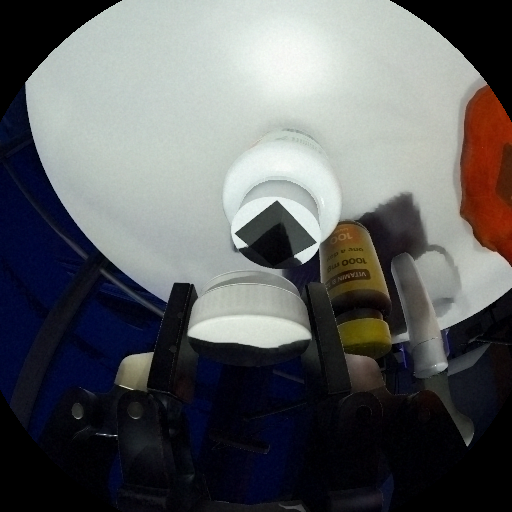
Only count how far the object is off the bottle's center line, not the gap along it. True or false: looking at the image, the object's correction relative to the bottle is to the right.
True
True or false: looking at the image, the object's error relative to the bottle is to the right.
False
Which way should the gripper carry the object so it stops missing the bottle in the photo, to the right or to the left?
It should carry it to the right.
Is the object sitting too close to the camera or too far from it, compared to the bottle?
Too far
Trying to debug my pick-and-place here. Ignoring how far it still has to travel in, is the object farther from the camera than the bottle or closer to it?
Farther
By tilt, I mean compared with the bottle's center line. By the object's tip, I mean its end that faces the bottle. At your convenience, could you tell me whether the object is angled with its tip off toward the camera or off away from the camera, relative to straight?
Away
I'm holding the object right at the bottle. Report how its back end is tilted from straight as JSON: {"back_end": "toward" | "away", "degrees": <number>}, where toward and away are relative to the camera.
{"back_end": "toward", "degrees": 4.1}
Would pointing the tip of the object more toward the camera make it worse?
No
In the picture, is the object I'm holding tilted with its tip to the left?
Yes
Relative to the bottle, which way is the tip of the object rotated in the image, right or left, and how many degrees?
Left, 11.0 degrees
